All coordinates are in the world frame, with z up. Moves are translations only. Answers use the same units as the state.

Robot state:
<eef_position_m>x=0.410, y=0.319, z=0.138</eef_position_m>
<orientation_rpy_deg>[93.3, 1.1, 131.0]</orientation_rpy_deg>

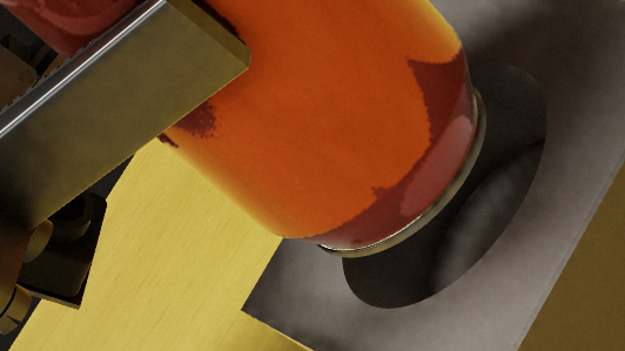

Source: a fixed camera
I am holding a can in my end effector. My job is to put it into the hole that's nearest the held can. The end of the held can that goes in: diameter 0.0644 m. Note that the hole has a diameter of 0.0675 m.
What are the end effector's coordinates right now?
x=0.410, y=0.319, z=0.138
